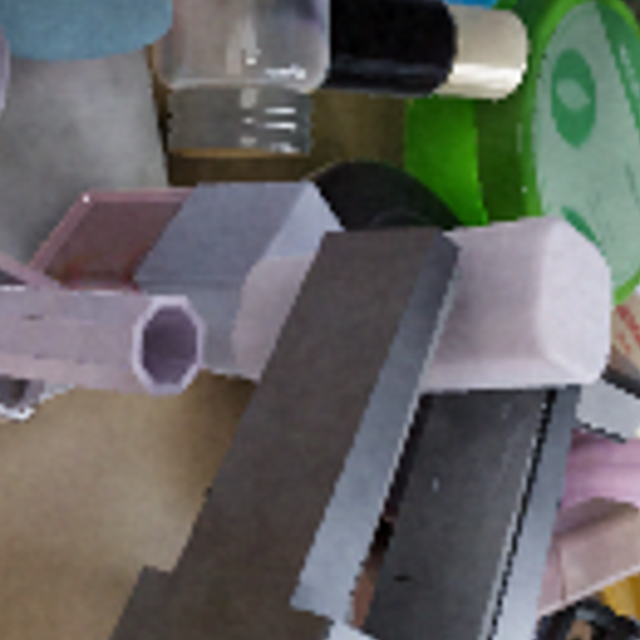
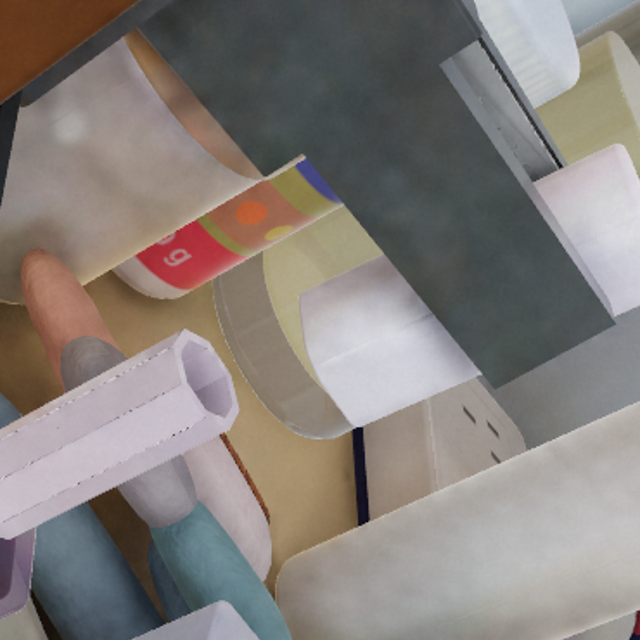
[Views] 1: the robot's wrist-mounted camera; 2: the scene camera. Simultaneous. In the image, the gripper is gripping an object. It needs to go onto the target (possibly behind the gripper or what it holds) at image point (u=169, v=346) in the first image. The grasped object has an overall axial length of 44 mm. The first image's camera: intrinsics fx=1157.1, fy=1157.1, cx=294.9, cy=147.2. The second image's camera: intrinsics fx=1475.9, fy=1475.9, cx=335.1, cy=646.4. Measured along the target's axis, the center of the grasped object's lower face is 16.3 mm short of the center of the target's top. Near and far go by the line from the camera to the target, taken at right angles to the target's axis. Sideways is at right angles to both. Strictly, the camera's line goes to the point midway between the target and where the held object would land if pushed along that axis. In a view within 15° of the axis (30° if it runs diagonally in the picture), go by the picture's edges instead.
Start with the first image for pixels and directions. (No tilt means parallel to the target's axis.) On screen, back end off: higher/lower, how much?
Higher, 7°
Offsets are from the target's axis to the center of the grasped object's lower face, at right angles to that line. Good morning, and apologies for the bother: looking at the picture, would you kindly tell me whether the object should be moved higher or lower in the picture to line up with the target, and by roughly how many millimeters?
Lower, by 3.4 mm
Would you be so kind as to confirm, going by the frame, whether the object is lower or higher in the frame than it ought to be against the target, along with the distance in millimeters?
Higher, 3.4 mm
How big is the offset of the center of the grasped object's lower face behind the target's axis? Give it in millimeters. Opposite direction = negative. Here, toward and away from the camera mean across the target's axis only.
3.9
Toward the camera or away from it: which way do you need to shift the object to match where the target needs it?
Toward
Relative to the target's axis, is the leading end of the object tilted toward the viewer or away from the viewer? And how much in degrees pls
Away, 2°
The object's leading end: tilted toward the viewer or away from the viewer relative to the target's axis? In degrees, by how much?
Away, 2°
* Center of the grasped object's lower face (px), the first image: [279, 329]
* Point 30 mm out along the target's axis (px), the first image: [340, 362]
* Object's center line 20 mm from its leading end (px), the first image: [401, 316]
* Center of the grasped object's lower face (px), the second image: [328, 361]
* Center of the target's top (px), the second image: [207, 378]
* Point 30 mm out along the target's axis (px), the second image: [400, 276]
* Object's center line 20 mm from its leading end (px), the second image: [471, 296]
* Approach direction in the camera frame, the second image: [-0.83, 0.34, 0.43]
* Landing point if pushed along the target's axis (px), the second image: [227, 412]
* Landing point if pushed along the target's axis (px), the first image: [192, 322]
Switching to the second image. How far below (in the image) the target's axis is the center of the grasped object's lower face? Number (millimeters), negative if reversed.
5.2
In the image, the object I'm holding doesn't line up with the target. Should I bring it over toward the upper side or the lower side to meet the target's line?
upper
